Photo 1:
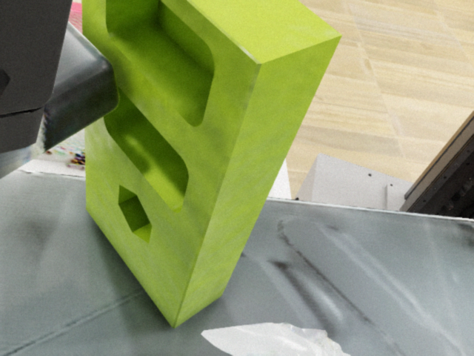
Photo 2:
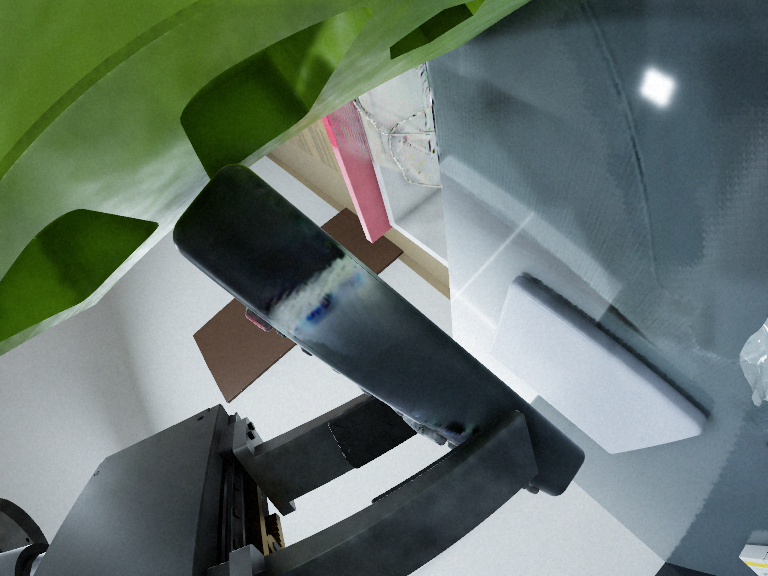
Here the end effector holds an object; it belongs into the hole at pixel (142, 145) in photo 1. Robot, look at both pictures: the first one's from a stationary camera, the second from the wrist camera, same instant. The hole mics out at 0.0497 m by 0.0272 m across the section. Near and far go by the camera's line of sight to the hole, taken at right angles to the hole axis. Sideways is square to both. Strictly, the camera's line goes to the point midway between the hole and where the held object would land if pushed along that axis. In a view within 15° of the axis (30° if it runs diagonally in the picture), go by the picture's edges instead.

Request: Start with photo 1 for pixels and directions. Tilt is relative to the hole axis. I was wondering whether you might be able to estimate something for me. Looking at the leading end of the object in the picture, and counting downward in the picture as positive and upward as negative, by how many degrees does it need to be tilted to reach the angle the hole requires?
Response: +12°

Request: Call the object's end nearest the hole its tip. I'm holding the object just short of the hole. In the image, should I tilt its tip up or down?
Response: Down

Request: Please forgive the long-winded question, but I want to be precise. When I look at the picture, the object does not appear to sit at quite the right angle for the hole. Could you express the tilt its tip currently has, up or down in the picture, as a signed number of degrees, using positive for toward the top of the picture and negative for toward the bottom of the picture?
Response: +12°

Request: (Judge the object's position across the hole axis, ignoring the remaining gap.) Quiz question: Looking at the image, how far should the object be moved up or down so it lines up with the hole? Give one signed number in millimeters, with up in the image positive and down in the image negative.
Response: -36.8 mm

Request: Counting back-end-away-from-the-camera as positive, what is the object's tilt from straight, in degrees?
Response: 7 degrees

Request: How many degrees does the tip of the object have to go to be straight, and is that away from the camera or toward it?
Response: 7°, away from the camera

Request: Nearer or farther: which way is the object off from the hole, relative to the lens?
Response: Farther

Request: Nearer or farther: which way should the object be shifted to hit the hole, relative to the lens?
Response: Nearer
